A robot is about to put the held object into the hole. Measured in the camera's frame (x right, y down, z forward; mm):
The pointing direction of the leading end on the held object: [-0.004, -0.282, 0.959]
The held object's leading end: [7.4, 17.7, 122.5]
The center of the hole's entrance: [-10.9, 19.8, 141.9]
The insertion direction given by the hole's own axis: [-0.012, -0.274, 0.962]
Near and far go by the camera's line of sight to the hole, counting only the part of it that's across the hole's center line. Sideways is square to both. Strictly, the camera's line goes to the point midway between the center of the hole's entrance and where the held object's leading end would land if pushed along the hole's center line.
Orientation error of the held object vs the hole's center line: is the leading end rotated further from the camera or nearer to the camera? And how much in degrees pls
Nearer, 1°
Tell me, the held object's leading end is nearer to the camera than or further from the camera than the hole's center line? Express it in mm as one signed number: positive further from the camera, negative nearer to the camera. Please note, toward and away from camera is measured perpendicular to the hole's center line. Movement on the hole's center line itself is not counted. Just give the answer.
-7.4
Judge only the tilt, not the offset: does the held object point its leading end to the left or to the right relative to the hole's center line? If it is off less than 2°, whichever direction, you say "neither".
neither
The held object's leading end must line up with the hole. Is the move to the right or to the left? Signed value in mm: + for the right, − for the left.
-18.1
